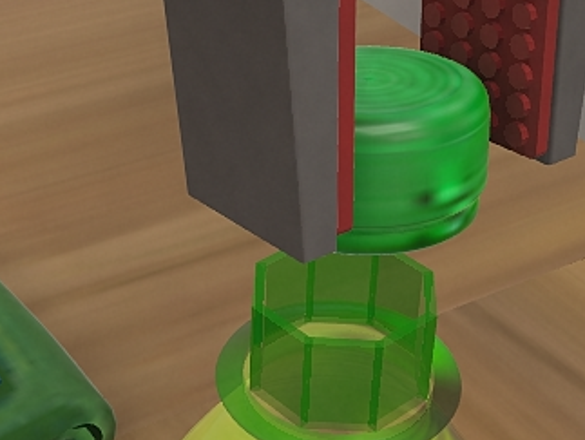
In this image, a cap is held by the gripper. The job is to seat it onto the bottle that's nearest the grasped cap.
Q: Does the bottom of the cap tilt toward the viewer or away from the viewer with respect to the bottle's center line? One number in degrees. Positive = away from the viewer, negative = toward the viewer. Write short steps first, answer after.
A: If it were straight, the cap would be seen about 57° from end-on
It's seen about 64° from end-on
Its tail end leans 64 - 57 = 7° away from the viewer, so its bottom points toward the viewer
Final answer: -7
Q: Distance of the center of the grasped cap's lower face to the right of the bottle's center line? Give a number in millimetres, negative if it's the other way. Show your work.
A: Bottom at (368, 205), bottle at (344, 288)
Gap along the axis ≈ 7.3 mm
Pushed straight on, it lands at (364, 251)
Its miss has a component of 16.9 px to the right
Scale that way ≈ 7.82 px/mm
Offset = 16.9 / 7.82 = 2.2 mm
Final answer: 2.2
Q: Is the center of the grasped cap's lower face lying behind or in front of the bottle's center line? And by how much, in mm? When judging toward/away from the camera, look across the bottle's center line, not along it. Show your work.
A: Bottom at (368, 205), bottle at (344, 288)
Gap along the axis ≈ 7.3 mm
Pushed straight on, it lands at (364, 251)
Its miss has a component of 38.4 px away from the viewer
Scale that way ≈ 4.53 px/mm
Offset = 38.4 / 4.53 = 8.5 mm
Final answer: 8.5 mm behind
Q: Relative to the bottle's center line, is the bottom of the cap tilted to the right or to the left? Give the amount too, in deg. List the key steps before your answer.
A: Bottom at (368, 205)
10 mm back along its center line: (368, 132)
If it were straight, that would be at (373, 137)
The difference has a component of 5.6 px to the left
At about 8.07 px/mm, that's 5.6 / 8.07 = 0.7 mm
Its tail end leans asin(0.7 / 10) = 4° that way, so its bottom points to the right
Final answer: 4 degrees right
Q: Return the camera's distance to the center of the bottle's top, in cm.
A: 17.2 cm
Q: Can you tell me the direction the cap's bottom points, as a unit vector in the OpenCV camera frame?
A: [0.02, 0.90, 0.43]
